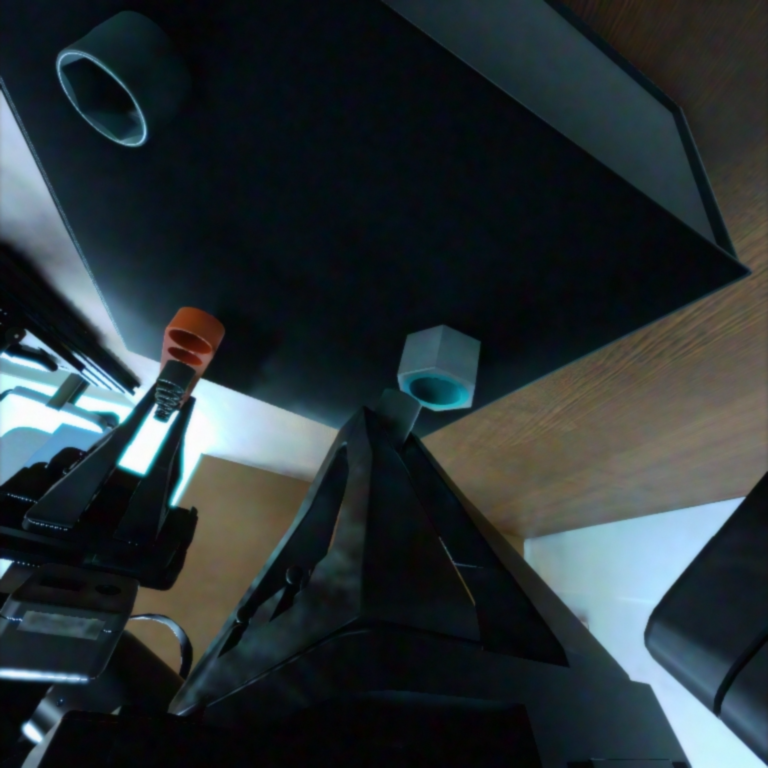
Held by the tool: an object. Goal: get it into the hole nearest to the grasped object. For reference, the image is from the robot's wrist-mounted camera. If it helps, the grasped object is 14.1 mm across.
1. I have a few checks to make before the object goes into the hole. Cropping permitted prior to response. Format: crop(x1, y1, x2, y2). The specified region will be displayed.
crop(310, 290, 480, 460)
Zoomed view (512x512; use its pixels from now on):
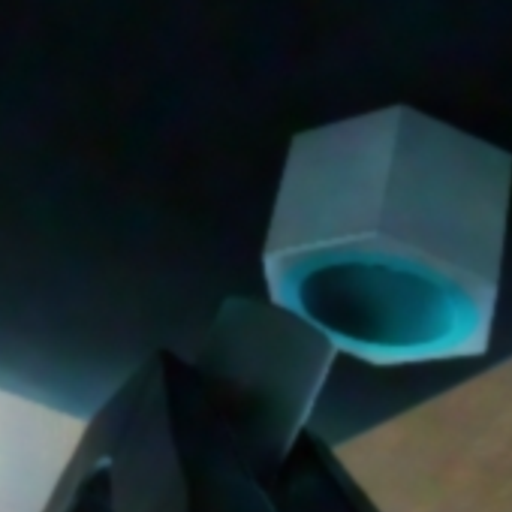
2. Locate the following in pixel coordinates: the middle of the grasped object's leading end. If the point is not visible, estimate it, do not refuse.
[282, 321]
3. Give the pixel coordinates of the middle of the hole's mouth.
[377, 307]
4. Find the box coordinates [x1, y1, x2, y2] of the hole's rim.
[299, 262, 458, 346]
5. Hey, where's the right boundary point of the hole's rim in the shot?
[456, 324]
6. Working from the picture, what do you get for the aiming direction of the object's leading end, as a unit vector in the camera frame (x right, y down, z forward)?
[0.43, -0.87, 0.23]
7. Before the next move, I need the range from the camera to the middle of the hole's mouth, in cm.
13.0 cm
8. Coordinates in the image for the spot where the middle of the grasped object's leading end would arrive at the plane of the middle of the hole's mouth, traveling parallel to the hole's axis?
[293, 273]
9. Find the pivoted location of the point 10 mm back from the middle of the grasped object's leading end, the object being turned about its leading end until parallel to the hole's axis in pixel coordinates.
[263, 398]
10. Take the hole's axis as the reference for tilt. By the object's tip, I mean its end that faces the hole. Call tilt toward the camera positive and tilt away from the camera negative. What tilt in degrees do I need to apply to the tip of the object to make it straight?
-14°
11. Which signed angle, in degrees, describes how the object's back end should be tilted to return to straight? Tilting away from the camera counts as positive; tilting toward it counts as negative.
-14°
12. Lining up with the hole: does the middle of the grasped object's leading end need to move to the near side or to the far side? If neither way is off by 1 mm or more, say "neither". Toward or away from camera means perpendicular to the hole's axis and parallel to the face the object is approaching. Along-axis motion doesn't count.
far side
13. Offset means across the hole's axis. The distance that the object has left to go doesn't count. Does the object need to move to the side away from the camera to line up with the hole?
Yes
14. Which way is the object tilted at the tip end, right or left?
Right
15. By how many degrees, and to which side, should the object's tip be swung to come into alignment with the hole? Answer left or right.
12 degrees, left
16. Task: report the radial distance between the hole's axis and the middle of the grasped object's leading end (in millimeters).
11.1 mm
